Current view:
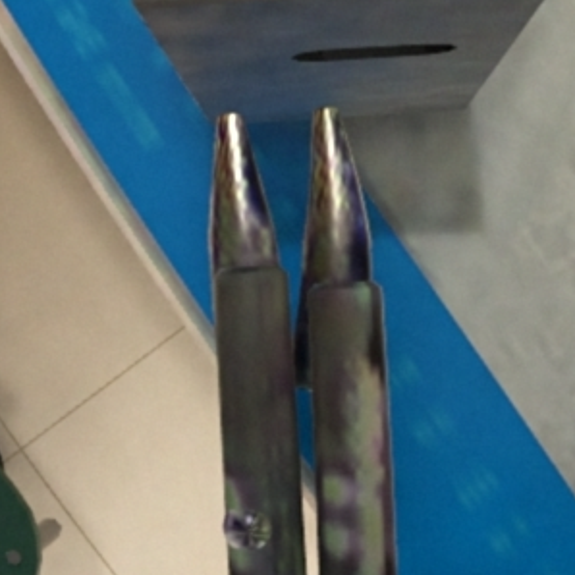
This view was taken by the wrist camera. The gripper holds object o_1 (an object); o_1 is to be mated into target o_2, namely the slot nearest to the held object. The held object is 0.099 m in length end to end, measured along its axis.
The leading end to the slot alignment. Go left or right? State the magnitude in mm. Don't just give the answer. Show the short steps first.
Leading end at (278, 109), slot at (374, 52)
Gap along the axis ≈ 6.8 mm
Pushed straight in, it lands at (274, 45)
Its miss has a component of 99.5 px left
Scale that way ≈ 9.36 px/mm
Offset = 99.5 / 9.36 = 10.6 mm
Final answer: Right, 10.6 mm
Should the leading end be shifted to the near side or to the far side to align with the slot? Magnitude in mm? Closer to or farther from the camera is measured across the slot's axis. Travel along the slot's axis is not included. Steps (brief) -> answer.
Leading end at (278, 109), slot at (374, 52)
Gap along the axis ≈ 6.8 mm
Pushed straight in, it lands at (274, 45)
Its miss has a component of 13.8 px to the near side
Scale that way ≈ 2.46 px/mm
Offset = 13.8 / 2.46 = 5.6 mm
Final answer: Far side, 5.6 mm
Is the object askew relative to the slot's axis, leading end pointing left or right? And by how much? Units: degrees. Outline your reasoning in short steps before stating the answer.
Leading end at (278, 109)
30 mm back along its center line: (294, 403)
If it were straight, that would be at (295, 403)
The difference has a component of 1.8 px left
At about 9.91 px/mm, that's 1.8 / 9.91 = 0.2 mm
Its back end leans asin(0.2 / 30) = 0° that way
Final answer: 0°
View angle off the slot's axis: 75°
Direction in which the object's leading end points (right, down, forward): [-0.06, -0.99, 0.09]
